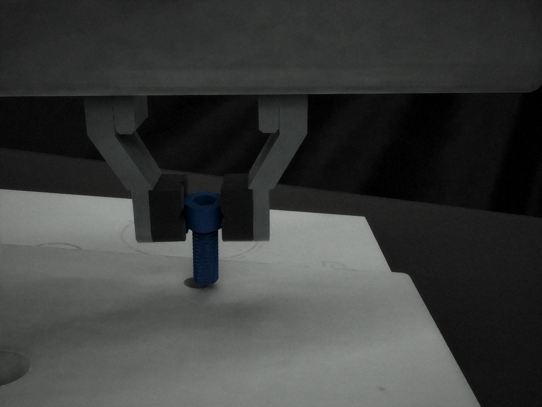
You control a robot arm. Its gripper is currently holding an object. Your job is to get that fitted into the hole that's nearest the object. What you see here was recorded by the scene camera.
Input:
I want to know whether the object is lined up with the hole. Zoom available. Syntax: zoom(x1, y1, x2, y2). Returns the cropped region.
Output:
zoom(130, 170, 270, 310)
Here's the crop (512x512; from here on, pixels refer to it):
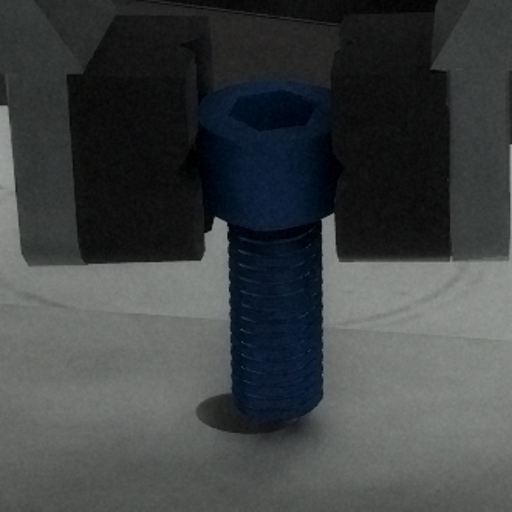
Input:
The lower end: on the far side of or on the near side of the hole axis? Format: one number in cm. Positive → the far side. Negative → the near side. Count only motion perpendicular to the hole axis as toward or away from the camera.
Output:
-0.2
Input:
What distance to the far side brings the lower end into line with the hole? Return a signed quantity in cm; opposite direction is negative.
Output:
0.2
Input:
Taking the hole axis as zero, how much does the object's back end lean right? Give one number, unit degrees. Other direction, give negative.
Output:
-4.0
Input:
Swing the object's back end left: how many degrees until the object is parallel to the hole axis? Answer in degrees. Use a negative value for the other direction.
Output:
-4.0
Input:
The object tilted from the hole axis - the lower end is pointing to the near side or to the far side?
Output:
Far side
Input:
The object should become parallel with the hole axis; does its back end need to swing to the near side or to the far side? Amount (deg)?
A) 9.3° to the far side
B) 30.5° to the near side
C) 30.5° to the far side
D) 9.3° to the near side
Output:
A
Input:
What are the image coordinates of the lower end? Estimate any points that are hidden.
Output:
[277, 396]
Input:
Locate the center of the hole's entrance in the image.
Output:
[246, 411]
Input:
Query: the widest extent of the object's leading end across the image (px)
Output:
92 px
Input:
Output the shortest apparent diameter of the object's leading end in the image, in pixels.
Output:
50 px
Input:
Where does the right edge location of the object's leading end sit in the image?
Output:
[324, 395]
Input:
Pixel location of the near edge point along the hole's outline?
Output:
[245, 432]
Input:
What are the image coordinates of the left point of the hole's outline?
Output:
[196, 409]
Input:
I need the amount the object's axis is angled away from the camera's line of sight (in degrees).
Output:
57.5°
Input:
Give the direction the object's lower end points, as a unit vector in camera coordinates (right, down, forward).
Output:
[-0.02, 0.90, 0.44]
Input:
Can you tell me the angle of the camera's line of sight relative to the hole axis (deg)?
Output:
66.4°
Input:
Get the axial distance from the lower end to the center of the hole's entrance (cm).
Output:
0.2 cm
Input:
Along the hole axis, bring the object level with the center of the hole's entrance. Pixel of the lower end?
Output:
[276, 420]
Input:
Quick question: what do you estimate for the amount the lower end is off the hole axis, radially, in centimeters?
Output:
0.3 cm
